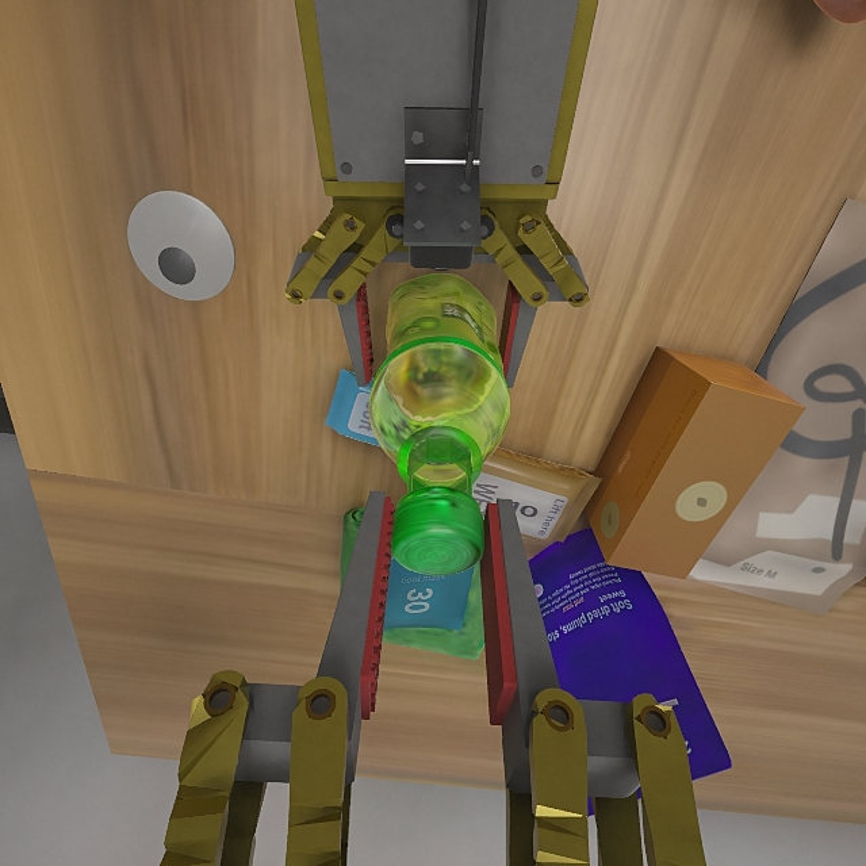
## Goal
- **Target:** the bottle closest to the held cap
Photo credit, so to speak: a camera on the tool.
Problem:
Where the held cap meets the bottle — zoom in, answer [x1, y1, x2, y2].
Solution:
[360, 450, 500, 590]
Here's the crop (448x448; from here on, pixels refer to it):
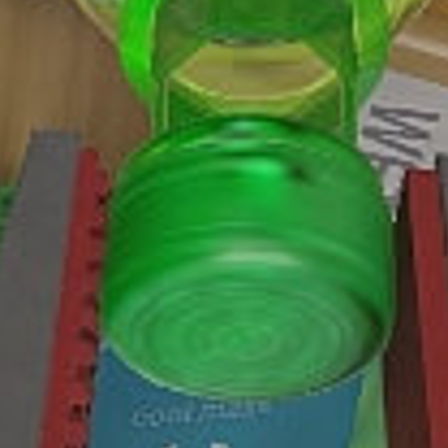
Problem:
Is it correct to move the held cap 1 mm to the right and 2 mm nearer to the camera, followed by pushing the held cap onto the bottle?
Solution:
No. Tilt the held cap's tail end 17° nearer to the camera, pivoting on its leading end. Then make that move, and slide it straight on.
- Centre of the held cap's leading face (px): (249, 192)
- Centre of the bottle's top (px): (254, 111)
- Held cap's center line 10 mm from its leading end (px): (247, 276)
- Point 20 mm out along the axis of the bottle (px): (255, 231)
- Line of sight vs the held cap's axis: 56°
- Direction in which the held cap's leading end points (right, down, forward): [0.03, -0.73, 0.68]
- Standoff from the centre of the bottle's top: 11 mm
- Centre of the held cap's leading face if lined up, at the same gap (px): (255, 176)
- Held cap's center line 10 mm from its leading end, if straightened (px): (249, 257)
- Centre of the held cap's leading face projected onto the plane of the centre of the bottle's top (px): (248, 127)
